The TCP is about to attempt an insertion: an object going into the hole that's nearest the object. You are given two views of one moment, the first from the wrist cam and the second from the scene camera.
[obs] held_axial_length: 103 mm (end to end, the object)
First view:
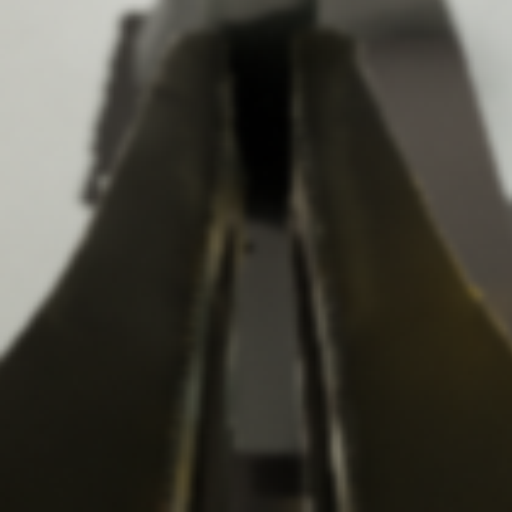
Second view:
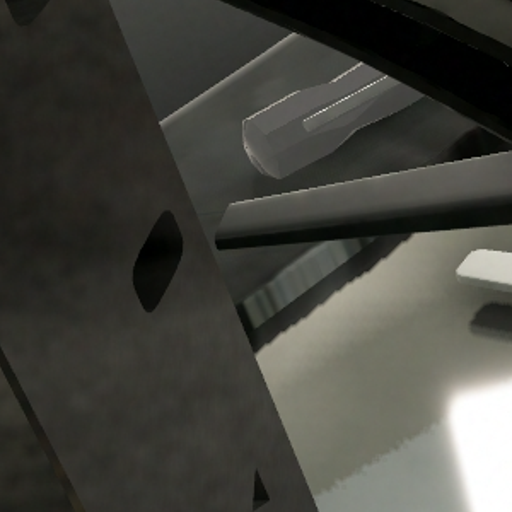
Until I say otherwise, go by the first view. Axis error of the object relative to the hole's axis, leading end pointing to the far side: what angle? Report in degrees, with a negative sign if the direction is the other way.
-1
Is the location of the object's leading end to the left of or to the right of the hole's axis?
left
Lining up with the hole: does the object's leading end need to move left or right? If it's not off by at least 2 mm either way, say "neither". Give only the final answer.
right
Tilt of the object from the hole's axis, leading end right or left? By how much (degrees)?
right, 1°
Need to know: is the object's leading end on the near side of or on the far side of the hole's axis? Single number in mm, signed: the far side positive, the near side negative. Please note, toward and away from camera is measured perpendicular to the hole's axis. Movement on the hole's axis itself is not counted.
0
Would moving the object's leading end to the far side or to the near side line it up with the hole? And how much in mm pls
0 mm
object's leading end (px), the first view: (268, 445)
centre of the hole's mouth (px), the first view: (307, 475)
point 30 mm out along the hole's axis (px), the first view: (313, 296)
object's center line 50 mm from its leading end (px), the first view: (258, 79)
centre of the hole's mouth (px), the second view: (158, 260)
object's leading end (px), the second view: (224, 226)
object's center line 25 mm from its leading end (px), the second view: (466, 192)
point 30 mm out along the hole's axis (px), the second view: (443, 223)
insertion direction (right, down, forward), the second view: [-0.85, 0.09, 0.52]
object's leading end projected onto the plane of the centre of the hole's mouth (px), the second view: (169, 234)
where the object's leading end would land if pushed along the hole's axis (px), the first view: (268, 478)
